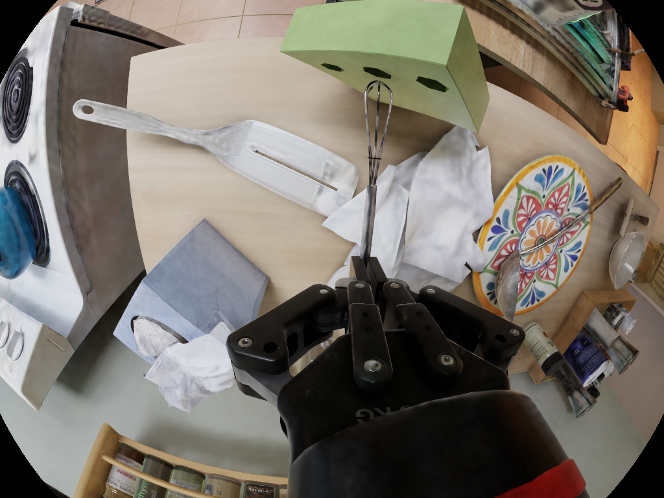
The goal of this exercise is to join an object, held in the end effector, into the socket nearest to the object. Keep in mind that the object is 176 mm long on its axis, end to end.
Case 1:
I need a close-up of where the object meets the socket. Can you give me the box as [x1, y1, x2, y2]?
[300, 40, 440, 180]
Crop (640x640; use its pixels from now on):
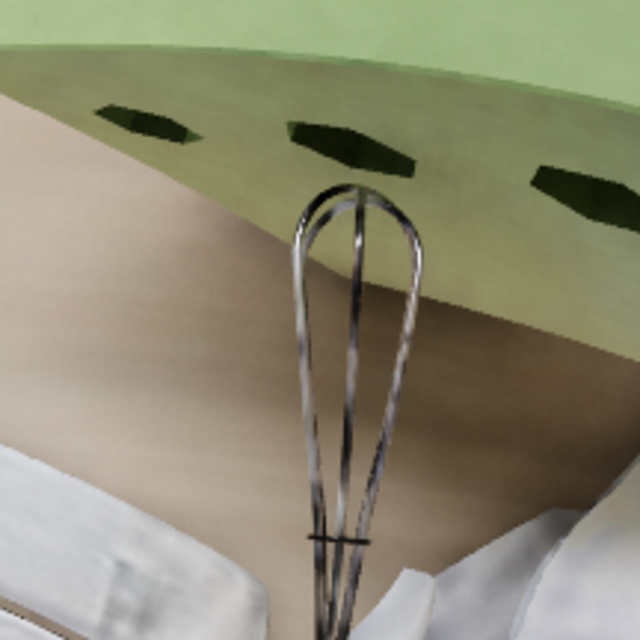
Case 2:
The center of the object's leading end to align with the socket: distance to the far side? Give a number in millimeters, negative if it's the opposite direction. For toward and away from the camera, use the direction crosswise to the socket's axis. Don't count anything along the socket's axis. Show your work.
Leading end at (362, 185), socket at (351, 149)
Gap along the axis ≈ 4.9 mm
Pushed straight in, it lands at (373, 152)
Its miss has a component of 4.0 px to the near side
Scale that way ≈ 1.88 px/mm
Offset = 4.0 / 1.88 = 2.1 mm
Answer: 2.1
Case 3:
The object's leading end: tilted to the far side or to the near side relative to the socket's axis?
far side
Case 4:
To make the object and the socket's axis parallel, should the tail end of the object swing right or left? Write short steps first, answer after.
Leading end at (362, 185)
50 mm back along its center line: (337, 554)
If it were straight, that would be at (244, 534)
The difference has a component of 93.9 px right
At about 7.7 px/mm, that's 93.9 / 7.7 = 12.2 mm
Its tail end leans asin(12.2 / 50) = 14° that way, so its leading end points left
Answer: left
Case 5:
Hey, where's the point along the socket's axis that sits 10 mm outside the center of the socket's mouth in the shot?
(328, 215)
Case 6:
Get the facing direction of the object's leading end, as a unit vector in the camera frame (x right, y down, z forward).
[0.06, -0.93, -0.36]
